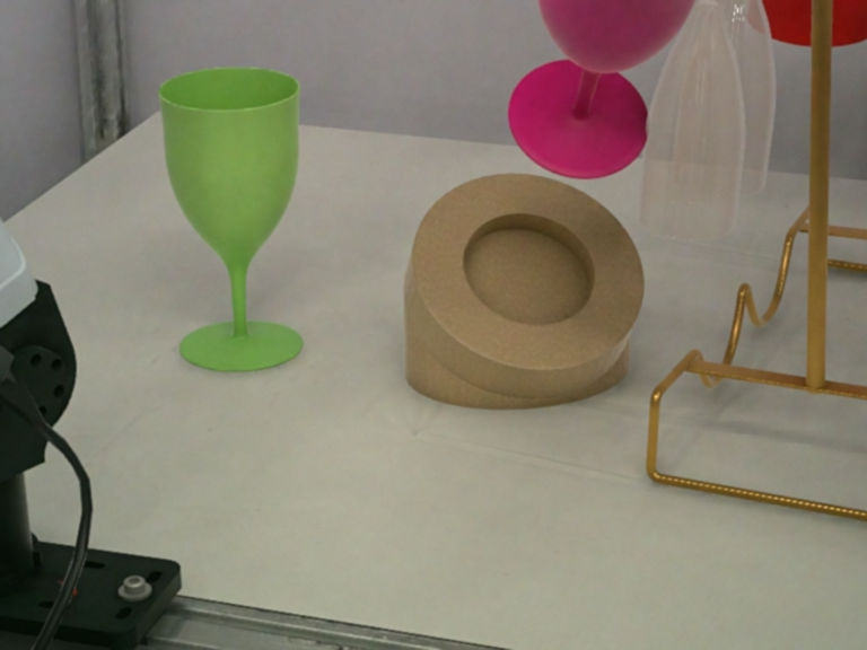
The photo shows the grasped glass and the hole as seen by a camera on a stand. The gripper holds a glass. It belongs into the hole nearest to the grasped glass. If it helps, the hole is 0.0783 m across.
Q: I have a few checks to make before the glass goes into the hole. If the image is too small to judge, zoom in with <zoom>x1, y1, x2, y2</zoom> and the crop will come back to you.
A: <zoom>340, 0, 860, 520</zoom>
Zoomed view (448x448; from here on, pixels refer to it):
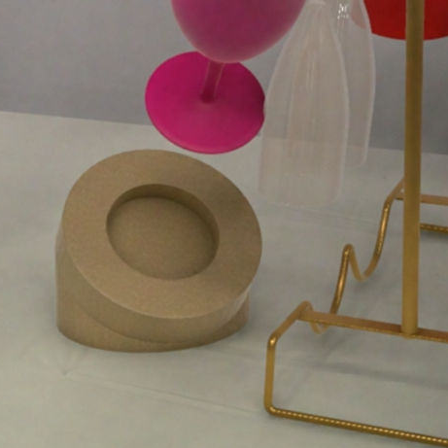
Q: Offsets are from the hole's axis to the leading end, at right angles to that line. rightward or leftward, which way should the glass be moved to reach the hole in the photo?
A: rightward
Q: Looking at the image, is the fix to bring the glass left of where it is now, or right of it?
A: The fix is to bring it right.
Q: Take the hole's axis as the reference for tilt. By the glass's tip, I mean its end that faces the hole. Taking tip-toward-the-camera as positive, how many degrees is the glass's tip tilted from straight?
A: -5 degrees
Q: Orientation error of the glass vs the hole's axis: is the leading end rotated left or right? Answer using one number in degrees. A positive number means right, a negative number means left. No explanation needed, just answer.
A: 3
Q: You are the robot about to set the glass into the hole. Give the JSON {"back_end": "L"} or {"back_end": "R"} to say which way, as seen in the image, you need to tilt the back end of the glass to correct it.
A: {"back_end": "R"}
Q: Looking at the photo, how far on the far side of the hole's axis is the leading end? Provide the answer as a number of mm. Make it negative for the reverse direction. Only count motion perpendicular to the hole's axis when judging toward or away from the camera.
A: -0.9
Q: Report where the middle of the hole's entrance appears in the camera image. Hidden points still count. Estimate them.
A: (163, 231)
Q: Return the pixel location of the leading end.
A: (205, 102)
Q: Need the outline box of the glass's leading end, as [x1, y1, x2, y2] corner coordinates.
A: [144, 52, 266, 155]
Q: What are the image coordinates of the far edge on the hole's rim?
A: (178, 187)
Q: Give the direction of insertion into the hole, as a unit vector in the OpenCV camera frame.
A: [-0.17, 0.54, 0.83]
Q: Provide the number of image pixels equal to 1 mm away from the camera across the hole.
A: 1.2
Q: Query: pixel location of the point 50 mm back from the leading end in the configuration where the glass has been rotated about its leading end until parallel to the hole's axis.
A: (223, 52)
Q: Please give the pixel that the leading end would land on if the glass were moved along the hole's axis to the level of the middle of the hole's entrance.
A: (160, 231)
